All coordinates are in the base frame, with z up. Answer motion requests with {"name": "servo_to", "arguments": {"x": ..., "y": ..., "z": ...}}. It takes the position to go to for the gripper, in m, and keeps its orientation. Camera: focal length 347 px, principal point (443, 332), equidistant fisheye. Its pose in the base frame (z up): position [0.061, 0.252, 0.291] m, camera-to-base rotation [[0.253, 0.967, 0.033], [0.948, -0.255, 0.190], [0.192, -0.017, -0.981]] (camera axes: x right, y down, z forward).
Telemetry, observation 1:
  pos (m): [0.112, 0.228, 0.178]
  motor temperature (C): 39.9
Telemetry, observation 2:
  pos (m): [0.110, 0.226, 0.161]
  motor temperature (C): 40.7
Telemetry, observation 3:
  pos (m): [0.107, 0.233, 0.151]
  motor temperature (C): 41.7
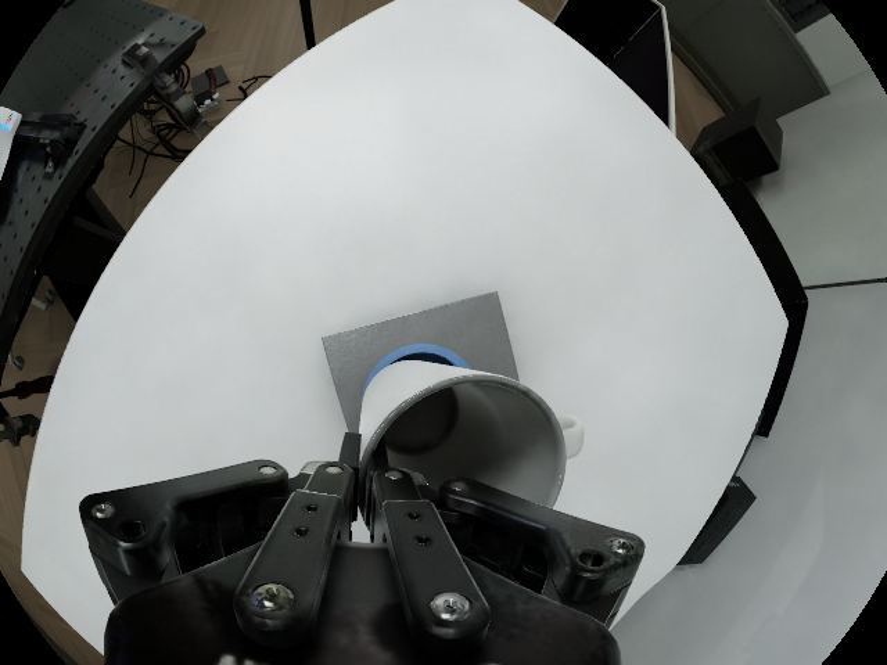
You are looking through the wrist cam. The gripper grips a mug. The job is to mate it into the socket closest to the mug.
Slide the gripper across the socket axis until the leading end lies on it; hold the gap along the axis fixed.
{"name": "servo_to", "arguments": {"x": 0.107, "y": 0.242, "z": 0.151}}
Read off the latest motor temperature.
41.7 C
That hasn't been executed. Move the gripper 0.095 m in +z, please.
{"name": "servo_to", "arguments": {"x": 0.107, "y": 0.233, "z": 0.246}}
